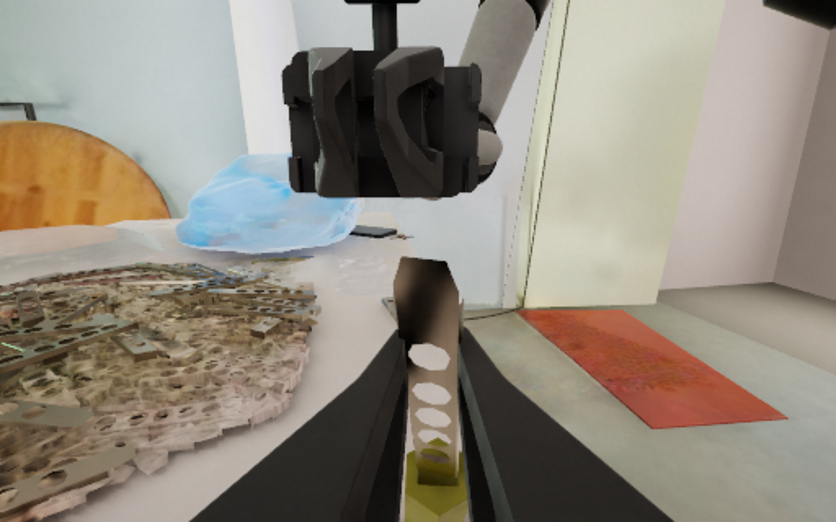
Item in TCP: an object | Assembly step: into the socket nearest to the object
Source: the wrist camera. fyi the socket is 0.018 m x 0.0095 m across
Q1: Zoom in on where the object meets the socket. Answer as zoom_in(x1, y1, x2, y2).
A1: zoom_in(360, 352, 530, 522)
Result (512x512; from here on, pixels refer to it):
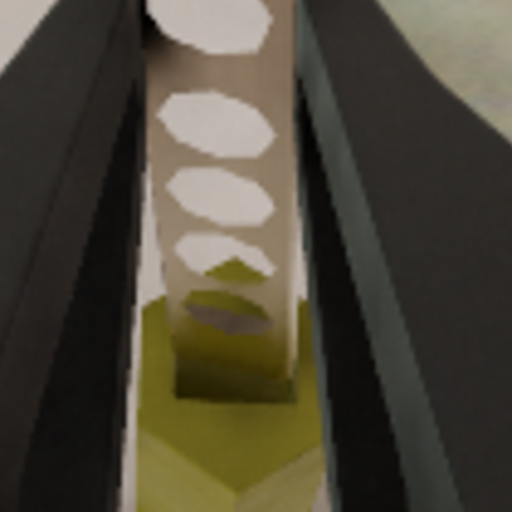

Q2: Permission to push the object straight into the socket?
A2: No. Swing the object's tail end 5° right, pivoting on its leading end. Roll it 12° counterclockwise, as seen from its tail end. Shift the object 1.8 mm closer to the camera. Then guide it straight in.

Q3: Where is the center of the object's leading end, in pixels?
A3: (236, 342)

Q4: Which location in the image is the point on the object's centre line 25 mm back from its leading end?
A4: (233, 256)

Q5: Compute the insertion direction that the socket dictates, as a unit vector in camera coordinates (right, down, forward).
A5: [-0.03, 0.77, 0.64]

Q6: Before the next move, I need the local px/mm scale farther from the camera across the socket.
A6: 7.4

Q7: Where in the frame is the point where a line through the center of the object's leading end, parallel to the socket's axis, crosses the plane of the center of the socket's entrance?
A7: (234, 352)
